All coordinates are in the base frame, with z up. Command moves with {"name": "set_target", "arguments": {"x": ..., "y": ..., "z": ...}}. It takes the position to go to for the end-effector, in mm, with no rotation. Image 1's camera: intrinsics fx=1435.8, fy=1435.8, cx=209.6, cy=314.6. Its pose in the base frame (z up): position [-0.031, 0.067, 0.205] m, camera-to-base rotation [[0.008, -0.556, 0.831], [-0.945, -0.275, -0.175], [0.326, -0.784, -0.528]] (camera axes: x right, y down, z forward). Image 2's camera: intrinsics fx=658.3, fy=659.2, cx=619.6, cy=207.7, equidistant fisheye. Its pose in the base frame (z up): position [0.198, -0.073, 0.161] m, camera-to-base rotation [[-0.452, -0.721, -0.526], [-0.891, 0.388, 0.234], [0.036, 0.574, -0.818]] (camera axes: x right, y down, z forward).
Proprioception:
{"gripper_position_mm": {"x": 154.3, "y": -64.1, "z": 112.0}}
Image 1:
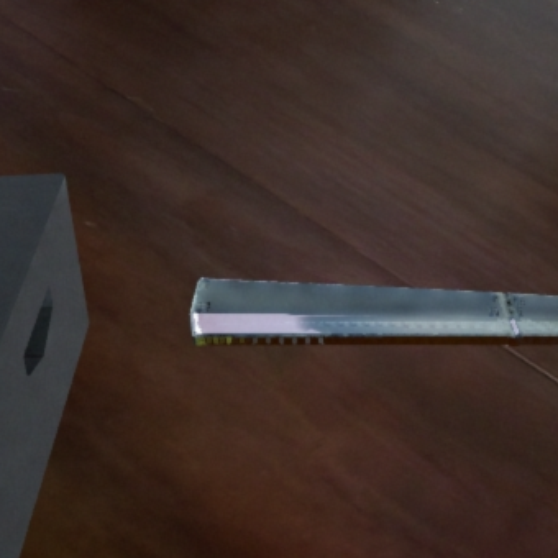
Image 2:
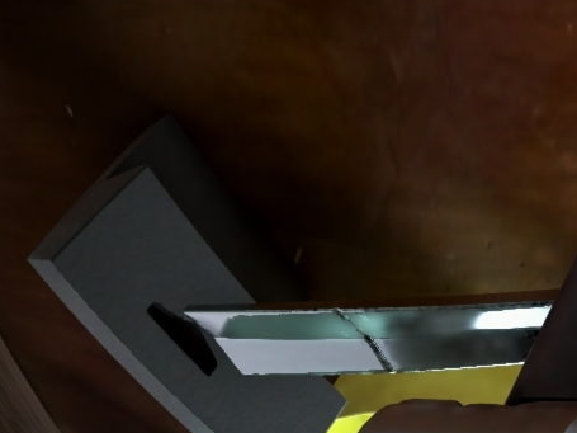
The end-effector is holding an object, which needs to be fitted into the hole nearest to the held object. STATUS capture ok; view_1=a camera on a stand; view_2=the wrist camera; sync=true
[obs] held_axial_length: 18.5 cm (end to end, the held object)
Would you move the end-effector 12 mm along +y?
{"name": "set_target", "arguments": {"x": 154.3, "y": -52.1, "z": 112.0}}
